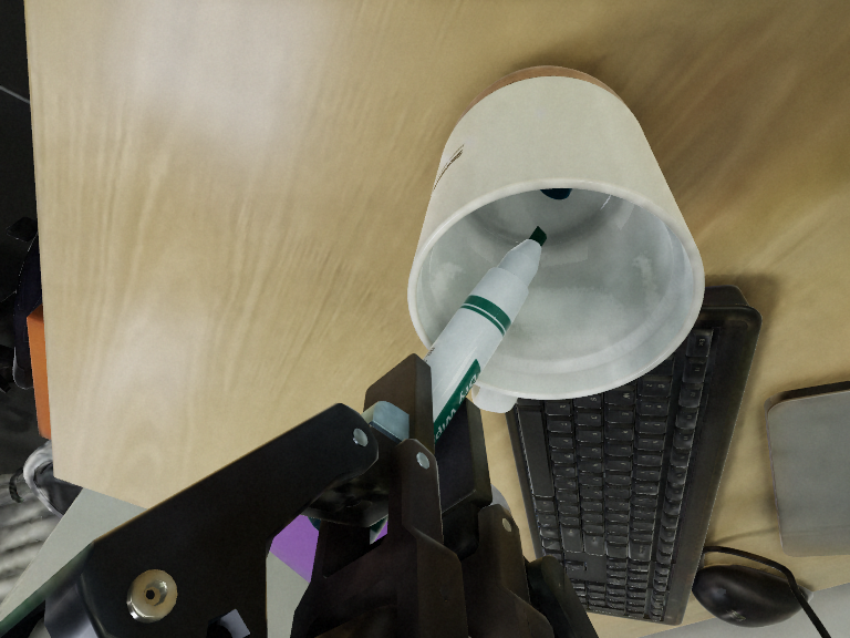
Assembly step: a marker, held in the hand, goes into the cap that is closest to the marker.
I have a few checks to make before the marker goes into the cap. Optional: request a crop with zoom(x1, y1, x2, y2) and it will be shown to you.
zoom(480, 160, 620, 300)
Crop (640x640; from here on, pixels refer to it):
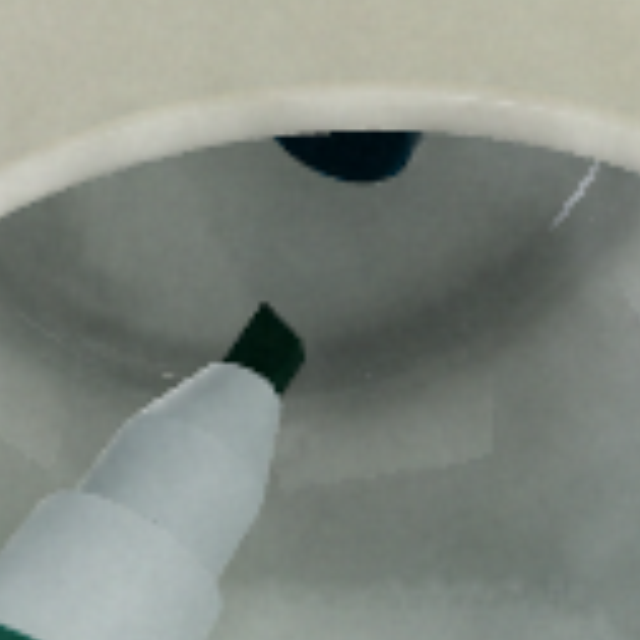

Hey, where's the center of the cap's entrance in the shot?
(334, 122)

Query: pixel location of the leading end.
(281, 315)

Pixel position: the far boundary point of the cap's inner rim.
(307, 164)

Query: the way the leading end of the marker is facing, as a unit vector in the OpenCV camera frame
[0.56, -0.78, 0.28]

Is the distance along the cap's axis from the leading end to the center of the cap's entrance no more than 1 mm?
No

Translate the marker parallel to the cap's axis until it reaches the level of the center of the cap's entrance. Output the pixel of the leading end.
(408, 120)

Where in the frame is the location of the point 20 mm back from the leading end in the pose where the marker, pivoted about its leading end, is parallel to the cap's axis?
(155, 509)

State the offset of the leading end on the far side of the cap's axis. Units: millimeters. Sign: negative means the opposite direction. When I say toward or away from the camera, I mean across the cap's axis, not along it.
-5

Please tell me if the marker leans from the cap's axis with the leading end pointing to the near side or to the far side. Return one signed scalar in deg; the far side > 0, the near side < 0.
-2

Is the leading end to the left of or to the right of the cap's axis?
Right

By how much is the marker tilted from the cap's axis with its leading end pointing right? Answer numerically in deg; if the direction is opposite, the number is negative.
1
